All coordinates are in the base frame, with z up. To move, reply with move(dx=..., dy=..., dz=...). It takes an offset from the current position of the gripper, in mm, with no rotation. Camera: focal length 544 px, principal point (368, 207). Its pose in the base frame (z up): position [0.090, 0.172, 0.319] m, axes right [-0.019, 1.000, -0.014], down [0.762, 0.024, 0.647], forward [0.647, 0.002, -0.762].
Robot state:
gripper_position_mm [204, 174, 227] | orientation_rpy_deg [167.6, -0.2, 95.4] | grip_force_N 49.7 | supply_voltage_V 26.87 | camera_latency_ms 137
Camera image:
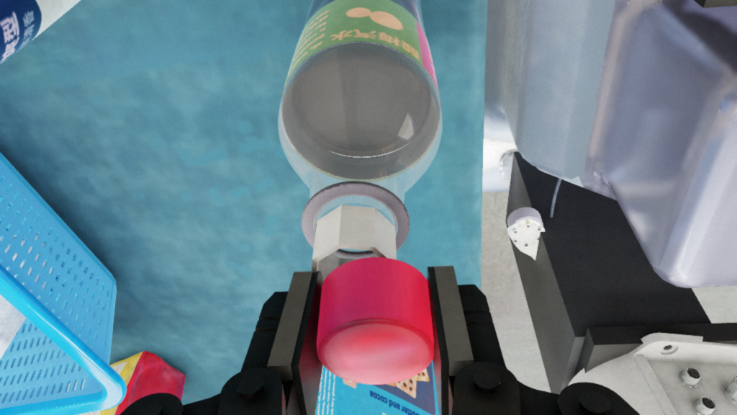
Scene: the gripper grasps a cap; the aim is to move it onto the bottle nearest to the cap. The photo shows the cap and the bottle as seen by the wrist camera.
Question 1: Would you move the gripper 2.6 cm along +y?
move(dx=0, dy=26, dz=0)
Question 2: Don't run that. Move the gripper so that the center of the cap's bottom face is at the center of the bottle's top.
move(dx=-4, dy=-6, dz=-4)
